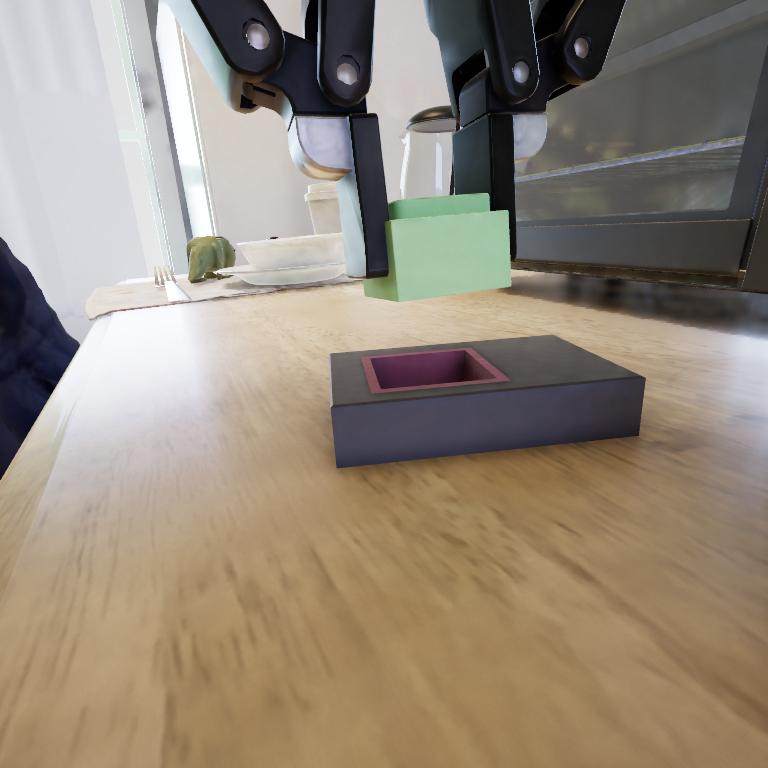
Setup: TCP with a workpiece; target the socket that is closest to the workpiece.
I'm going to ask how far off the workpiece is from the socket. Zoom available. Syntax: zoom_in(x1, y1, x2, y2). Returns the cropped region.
zoom_in(280, 160, 570, 450)
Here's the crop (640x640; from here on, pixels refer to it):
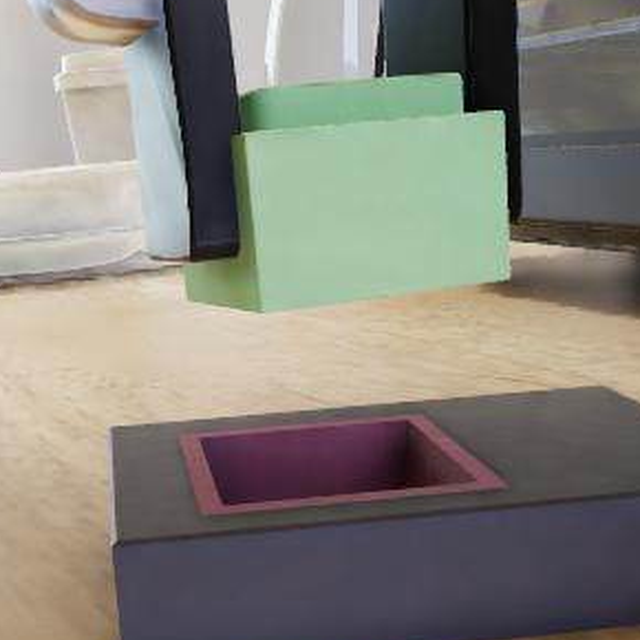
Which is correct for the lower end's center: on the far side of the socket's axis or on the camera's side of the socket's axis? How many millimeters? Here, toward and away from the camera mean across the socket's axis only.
Camera's side, 3 mm
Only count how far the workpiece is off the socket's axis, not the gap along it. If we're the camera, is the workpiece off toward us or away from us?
toward us
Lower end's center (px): (336, 291)
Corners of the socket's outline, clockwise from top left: (198, 437), (408, 419), (480, 482), (222, 506)
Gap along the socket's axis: 23 mm
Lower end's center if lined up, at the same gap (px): (321, 289)
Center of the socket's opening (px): (326, 457)
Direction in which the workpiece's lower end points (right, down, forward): [0.10, 0.96, 0.26]
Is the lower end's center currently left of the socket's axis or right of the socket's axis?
Right
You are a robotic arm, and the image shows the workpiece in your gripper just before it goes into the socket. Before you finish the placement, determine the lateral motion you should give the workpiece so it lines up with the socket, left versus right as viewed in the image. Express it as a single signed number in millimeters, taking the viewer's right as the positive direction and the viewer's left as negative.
-2 mm
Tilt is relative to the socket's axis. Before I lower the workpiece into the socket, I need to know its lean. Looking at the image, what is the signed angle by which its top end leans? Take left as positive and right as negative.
3°
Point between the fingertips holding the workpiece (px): (332, 245)
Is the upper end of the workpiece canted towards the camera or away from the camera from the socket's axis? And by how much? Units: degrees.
Away, 3°
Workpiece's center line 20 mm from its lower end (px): (324, 127)
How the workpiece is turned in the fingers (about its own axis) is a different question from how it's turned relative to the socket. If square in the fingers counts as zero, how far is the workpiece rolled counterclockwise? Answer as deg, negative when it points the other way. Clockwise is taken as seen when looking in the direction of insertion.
-1
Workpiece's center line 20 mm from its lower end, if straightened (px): (332, 126)
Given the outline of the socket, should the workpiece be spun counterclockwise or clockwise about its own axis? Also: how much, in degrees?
Clockwise, 11°
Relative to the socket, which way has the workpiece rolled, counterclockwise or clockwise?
Counterclockwise
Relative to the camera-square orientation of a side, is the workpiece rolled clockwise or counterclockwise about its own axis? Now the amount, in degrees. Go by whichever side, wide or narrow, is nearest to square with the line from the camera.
Counterclockwise, 23°
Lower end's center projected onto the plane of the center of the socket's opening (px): (340, 462)
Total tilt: 4°
